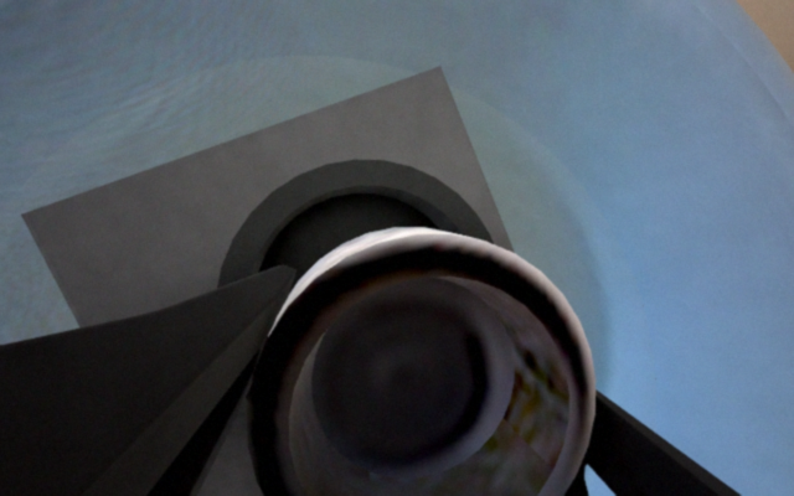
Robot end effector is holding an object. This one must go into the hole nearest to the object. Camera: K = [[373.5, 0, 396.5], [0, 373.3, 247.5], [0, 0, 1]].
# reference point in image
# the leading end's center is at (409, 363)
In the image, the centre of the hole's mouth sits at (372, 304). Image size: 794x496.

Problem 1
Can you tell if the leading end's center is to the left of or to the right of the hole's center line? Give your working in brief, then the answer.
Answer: Leading end at (409, 363), hole at (372, 304)
Gap along the axis ≈ 14.0 mm
Pushed straight in, it lands at (395, 345)
Its miss has a component of 23.4 px right
Scale that way ≈ 4.15 px/mm
Offset = 23.4 / 4.15 = 5.6 mm
Answer: Right
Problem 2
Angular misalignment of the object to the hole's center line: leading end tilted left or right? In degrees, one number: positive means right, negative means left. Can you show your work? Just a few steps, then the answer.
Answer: Leading end at (409, 363)
20 mm back along its center line: (433, 412)
If it were straight, that would be at (441, 404)
The difference has a component of 7.7 px left
At about 6.39 px/mm, that's 7.7 / 6.39 = 1.2 mm
Its rear end leans asin(1.2 / 20) = 3° that way, so its leading end points right
Answer: 3
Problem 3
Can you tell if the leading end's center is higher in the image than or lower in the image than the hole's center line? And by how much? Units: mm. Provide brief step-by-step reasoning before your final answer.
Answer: Leading end at (409, 363), hole at (372, 304)
Gap along the axis ≈ 14.0 mm
Pushed straight in, it lands at (395, 345)
Its miss has a component of 41.6 px toward the bottom of the picture
Scale that way ≈ 4.2 px/mm
Offset = 41.6 / 4.2 = 9.9 mm
Answer: Lower, 9.9 mm
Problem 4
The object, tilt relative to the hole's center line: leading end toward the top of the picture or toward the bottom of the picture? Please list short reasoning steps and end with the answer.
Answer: Leading end at (409, 363)
20 mm back along its center line: (433, 412)
If it were straight, that would be at (441, 404)
The difference has a component of 7.0 px toward the bottom of the picture
At about 6.64 px/mm, that's 7.0 / 6.64 = 1.1 mm
Its rear end leans asin(1.1 / 20) = 3° that way, so its leading end points toward the top of the picture
Answer: Up
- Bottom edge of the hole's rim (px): (372, 424)
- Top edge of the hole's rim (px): (372, 184)
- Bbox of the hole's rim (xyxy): [245, 185, 483, 423]
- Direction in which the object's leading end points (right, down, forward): [-0.15, -0.06, 0.99]
